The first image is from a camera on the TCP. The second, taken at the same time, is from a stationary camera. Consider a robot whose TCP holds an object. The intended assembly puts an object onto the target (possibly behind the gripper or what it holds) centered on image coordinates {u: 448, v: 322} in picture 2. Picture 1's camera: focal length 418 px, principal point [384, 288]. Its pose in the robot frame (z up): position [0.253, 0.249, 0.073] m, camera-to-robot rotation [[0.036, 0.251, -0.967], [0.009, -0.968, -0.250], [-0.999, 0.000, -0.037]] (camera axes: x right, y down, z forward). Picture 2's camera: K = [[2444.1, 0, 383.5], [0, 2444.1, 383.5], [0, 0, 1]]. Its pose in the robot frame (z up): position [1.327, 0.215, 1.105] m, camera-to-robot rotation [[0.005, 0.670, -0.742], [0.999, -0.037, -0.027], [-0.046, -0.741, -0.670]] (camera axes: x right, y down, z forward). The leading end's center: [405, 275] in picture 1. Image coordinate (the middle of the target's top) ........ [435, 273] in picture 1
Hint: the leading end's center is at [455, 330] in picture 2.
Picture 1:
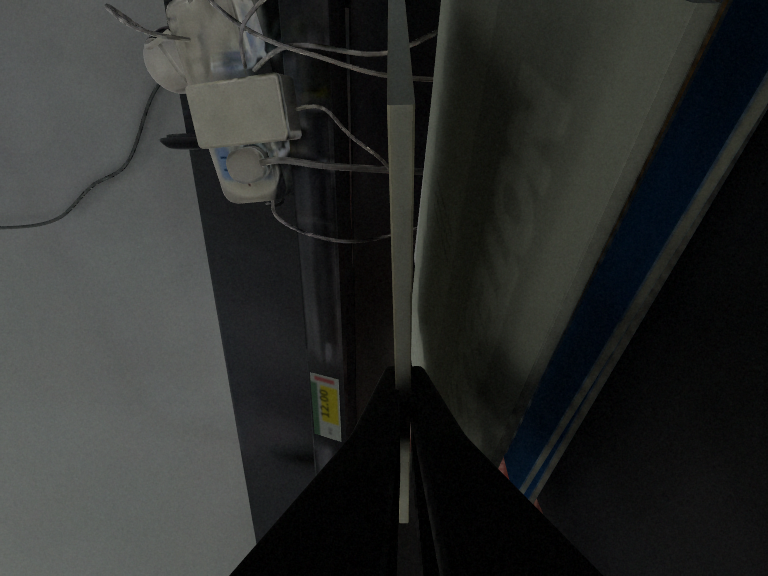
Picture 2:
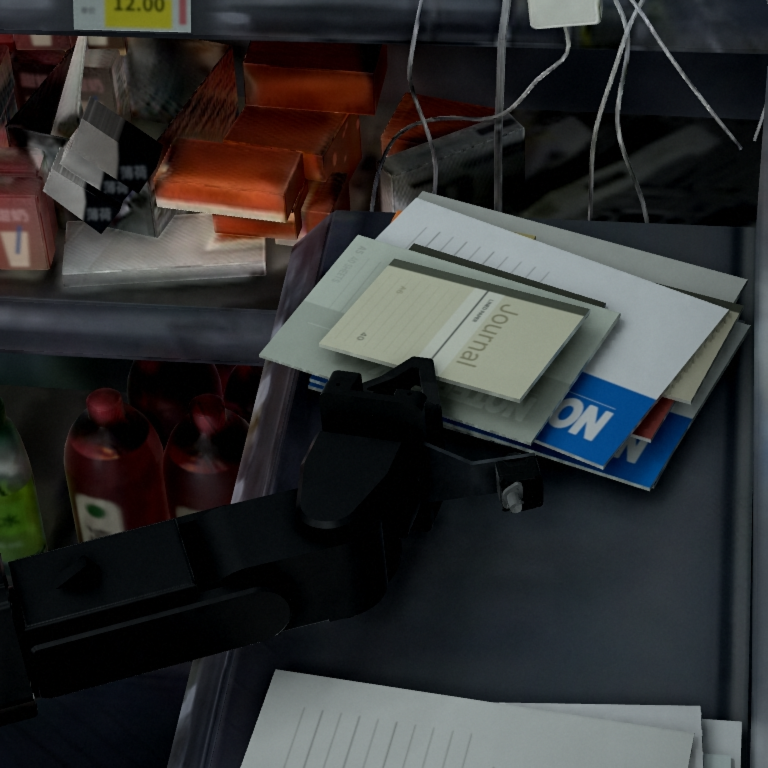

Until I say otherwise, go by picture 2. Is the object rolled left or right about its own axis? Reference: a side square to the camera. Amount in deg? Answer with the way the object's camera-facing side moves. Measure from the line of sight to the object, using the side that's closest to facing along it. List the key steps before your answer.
Across its leading end, its midline runs from [358, 303] to [555, 357]
Square to the camera, that would run from [343, 338] to [567, 321]
So it's rolled about 30° left
Answer: Left, 30 deg
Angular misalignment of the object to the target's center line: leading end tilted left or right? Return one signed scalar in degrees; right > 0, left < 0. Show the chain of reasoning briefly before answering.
Leading end at [455, 330]
10 mm back along its center line: [454, 317]
If it were straight, that would be at [454, 318]
The difference has a component of 0.5 px left
At about 1.54 px/mm, that's 0.5 / 1.54 = 0.3 mm
Its back end leans asin(0.3 / 10) = 2° that way, so its leading end points right
Answer: 2
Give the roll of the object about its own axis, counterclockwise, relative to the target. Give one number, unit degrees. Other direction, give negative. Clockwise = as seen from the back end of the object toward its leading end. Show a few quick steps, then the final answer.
Across its leading end, its midline runs from [358, 303] to [555, 357]
Matched to the target, that would run from [357, 304] to [556, 356]
So it's rolled about 1° clockwise
Answer: -1
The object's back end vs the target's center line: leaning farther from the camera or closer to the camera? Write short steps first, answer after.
If it were straight, the object would be seen about 49° from end-on
It's seen about 53° from end-on
Its back end leans 53 - 49 = 4° farther from the camera, so its leading end points closer to the camera
Answer: Farther
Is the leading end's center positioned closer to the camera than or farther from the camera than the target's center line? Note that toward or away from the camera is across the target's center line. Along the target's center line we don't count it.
Closer
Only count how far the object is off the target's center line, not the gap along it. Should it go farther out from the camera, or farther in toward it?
Farther out from the camera, 23.7 mm.
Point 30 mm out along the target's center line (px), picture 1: [357, 273]
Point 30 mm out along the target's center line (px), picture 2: [446, 287]
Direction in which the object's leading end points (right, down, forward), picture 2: [0.08, 0.78, 0.62]
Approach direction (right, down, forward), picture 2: [0.05, 0.74, 0.67]
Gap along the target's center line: 13.7 mm
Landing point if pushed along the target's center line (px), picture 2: [455, 345]
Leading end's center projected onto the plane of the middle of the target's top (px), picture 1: [447, 275]
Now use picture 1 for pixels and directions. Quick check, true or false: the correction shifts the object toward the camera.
False
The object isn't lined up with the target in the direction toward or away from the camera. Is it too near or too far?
Too near
